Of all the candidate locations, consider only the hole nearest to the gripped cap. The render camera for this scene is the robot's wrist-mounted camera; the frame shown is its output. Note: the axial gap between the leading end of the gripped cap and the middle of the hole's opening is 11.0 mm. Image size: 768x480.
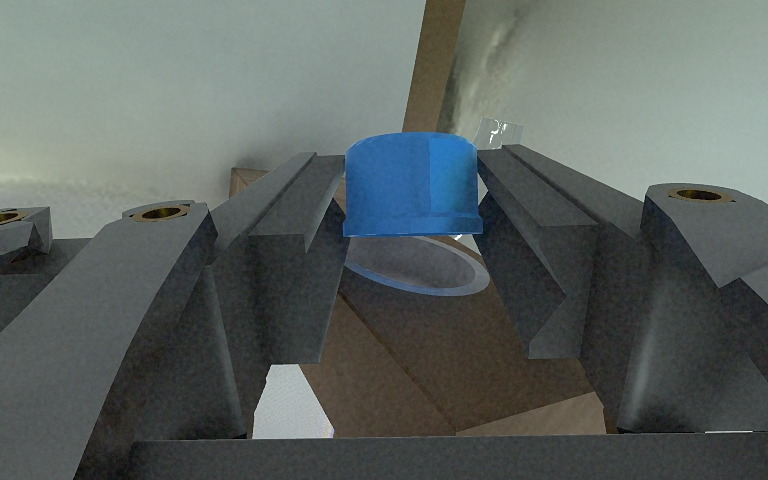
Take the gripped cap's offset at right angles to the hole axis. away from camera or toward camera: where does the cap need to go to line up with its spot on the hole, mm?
away from camera, 15.1 mm
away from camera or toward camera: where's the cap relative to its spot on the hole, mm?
toward camera, 15.1 mm
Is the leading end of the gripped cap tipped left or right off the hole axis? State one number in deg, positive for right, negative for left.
14.9
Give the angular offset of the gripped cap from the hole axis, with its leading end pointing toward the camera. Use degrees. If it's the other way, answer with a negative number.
18.3
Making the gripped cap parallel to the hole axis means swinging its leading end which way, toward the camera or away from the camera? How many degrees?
Away, 18.3°
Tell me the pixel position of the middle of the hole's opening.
(409, 256)
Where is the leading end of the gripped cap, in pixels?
(412, 235)
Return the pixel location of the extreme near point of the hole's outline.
(403, 283)
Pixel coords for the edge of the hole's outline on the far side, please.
(413, 237)
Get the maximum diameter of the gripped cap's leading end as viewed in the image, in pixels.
140 px
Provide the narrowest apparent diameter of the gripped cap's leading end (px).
3 px
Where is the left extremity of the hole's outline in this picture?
(344, 241)
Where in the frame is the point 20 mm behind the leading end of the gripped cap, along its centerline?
(410, 150)
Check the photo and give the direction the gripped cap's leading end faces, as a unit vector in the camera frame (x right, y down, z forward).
[0.02, 1.00, -0.01]
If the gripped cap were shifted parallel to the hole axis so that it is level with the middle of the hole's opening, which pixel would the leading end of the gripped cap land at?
(402, 276)
